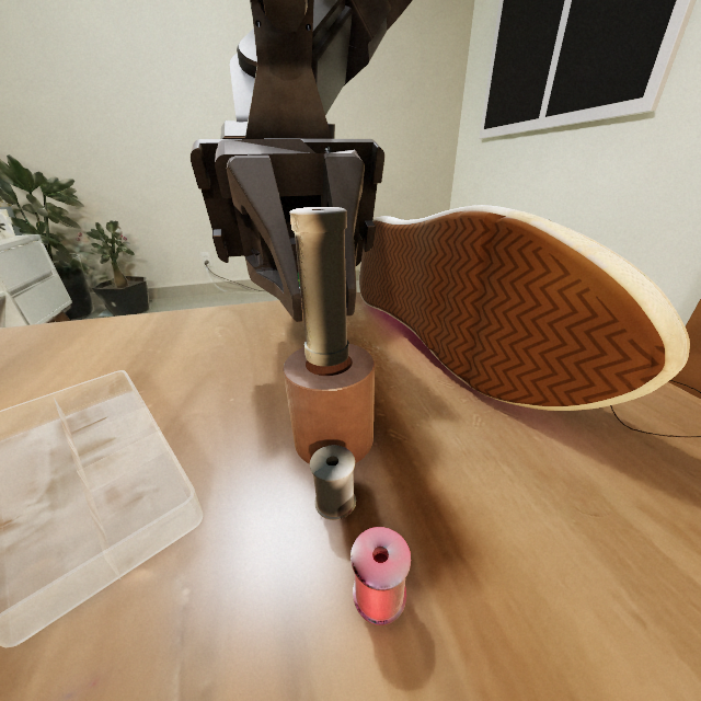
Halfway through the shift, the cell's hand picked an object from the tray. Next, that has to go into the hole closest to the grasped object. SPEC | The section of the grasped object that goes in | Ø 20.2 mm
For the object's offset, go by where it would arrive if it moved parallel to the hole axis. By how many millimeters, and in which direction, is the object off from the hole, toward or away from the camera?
1.6 mm away from the camera
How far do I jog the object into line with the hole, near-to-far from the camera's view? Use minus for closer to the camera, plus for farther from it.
-1.6 mm
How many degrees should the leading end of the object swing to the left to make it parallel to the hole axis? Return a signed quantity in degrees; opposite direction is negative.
-0.4
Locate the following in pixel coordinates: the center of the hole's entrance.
(328, 362)
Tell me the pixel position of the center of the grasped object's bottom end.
(327, 355)
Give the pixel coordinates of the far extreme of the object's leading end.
(326, 345)
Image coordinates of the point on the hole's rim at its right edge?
(352, 361)
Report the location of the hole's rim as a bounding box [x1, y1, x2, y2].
[305, 351, 352, 375]
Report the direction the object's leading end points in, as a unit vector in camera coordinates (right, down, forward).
[0.02, 0.87, 0.50]
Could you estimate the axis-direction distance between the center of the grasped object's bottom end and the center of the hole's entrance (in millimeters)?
2.8
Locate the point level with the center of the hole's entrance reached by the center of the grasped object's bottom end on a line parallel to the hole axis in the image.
(327, 360)
